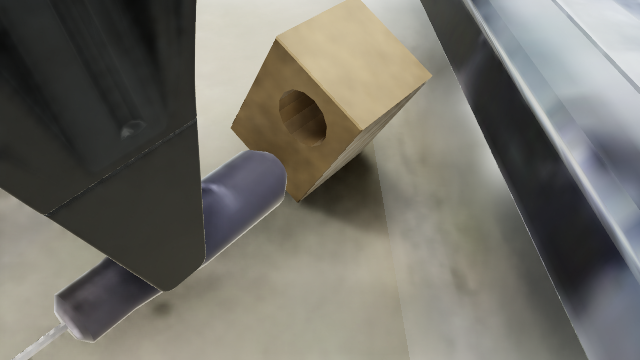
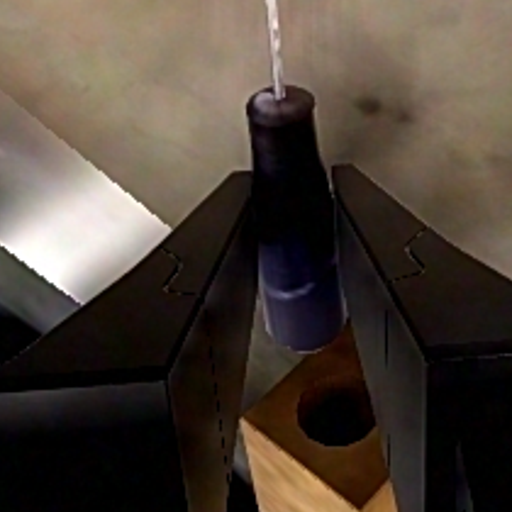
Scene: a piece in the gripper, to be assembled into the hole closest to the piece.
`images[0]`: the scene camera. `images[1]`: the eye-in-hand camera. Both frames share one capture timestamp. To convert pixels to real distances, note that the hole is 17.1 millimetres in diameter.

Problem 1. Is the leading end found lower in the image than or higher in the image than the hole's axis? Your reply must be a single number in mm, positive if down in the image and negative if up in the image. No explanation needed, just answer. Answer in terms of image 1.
6.3
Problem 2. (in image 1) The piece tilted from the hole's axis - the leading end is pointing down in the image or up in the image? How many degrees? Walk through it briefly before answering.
Leading end at (273, 168)
50 mm back along its center line: (100, 299)
If it were straight, that would be at (99, 294)
The difference has a component of 4.6 px down in the image
At about 5.1 px/mm, that's 4.6 / 5.1 = 0.9 mm
Its rear end leans asin(0.9 / 50) = 1° that way, so its leading end points up in the image
Answer: Up, 1 deg
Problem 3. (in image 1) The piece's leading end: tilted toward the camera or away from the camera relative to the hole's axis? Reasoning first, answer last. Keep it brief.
Leading end at (273, 168)
50 mm back along its center line: (100, 299)
If it were straight, that would be at (99, 294)
The difference has a component of 1.7 px away from the camera
At about 1.16 px/mm, that's 1.7 / 1.16 = 1.5 mm
Its rear end leans asin(1.5 / 50) = 2° that way, so its leading end points toward the camera
Answer: Toward
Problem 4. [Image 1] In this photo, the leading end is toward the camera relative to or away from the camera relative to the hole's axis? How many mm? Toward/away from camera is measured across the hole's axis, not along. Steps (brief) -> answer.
Image 1: leading end at (273, 168), hole at (302, 118)
Image 2: leading end at (307, 334), hole at (338, 409)
Let g be the gap along the axis, d the offset away from image 1's camera, and s the offset downward in image 1
s ≈ 6.3 mm
In image 1 it looks 13.0 mm out along the axis: 0.78 g + 0.62 d - 0.02 s = 13.0
In image 2 it looks -4.1 mm across the axis (right is positive): 0.87 d - 0.5 s = -4.1
Solving: g = 17.7 mm, d = -1.1 mm
Answer: Toward, 1.1 mm
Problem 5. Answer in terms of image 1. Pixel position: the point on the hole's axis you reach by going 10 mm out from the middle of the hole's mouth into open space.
(277, 135)
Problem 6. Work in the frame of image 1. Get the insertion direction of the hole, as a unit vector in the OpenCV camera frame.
[0.63, -0.51, 0.59]
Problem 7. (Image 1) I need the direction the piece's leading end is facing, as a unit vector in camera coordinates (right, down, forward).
[0.63, -0.53, 0.57]
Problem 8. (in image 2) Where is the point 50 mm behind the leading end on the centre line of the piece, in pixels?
(284, 132)
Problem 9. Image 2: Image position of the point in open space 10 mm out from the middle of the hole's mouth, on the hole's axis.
(334, 377)
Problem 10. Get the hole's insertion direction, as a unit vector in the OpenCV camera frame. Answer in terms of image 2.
[0.08, 0.83, 0.55]
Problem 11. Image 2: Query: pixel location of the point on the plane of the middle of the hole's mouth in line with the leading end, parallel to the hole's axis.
(316, 391)
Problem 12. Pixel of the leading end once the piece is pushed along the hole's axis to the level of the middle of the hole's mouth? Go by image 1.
(317, 136)
